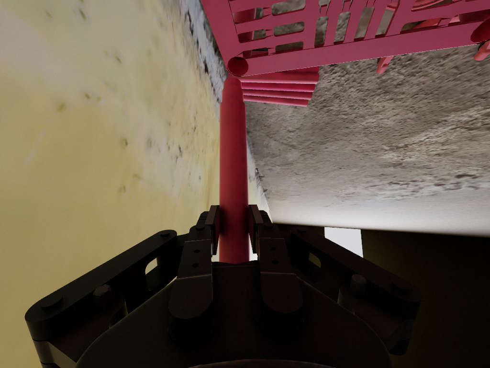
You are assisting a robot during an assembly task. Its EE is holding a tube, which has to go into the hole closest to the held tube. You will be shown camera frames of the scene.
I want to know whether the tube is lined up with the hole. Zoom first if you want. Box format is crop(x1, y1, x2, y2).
crop(180, 40, 300, 160)
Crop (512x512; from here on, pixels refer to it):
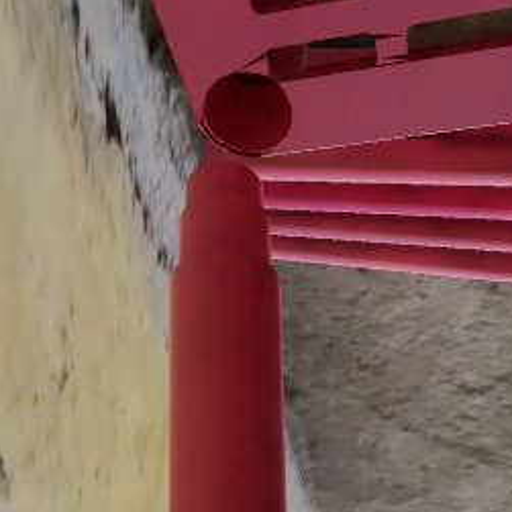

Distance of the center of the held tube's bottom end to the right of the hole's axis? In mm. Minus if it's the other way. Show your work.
Leading end at [224, 190], hole at [248, 113]
Gap along the axis ≈ 23.4 mm
Pushed straight in, it lands at [234, 112]
Its miss has a component of 13.5 px to the left
Scale that way ≈ 4.23 px/mm
Offset = 13.5 / 4.23 = 3.2 mm
Answer: -3.2

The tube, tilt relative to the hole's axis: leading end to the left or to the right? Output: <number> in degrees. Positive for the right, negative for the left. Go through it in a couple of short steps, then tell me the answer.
Leading end at [224, 190]
50 mm back along its center line: [226, 389]
If it were straight, that would be at [199, 378]
The difference has a component of 28.4 px to the right
At about 4.7 px/mm, that's 28.4 / 4.7 = 6.0 mm
Its back end leans asin(6.0 / 50) = 7° that way, so its leading end points to the left
Answer: -7

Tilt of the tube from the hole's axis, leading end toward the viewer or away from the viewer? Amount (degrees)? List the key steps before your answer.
Leading end at [224, 190]
50 mm back along its center line: [226, 389]
If it were straight, that would be at [199, 378]
The difference has a component of 8.5 px away from the viewer
At about 2.59 px/mm, that's 8.5 / 2.59 = 3.3 mm
Its back end leans asin(3.3 / 50) = 4° that way, so its leading end points toward the viewer
Answer: toward, 4 degrees
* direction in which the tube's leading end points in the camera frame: [-0.02, -0.98, 0.22]
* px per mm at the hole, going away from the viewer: 3.7
